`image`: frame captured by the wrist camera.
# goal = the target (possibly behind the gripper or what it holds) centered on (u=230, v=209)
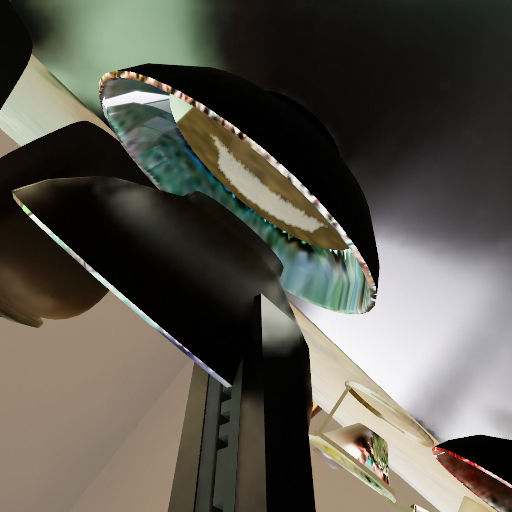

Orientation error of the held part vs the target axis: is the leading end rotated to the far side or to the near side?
Near side
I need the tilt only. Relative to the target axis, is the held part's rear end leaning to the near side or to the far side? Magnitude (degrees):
4° to the far side
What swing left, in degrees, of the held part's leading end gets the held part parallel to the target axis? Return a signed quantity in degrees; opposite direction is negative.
1
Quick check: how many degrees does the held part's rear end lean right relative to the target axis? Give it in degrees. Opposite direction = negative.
-1
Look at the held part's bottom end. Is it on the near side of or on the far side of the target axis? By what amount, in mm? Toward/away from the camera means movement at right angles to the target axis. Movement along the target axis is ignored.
4.5 mm to the near side
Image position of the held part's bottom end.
(237,231)
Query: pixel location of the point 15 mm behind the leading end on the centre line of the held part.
(196,278)
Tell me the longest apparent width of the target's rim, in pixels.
336
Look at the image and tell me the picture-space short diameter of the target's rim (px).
92
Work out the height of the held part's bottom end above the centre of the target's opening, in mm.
4.3
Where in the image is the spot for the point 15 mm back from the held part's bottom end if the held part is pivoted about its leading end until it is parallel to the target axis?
(198,278)
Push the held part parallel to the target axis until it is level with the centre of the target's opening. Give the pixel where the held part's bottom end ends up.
(248,218)
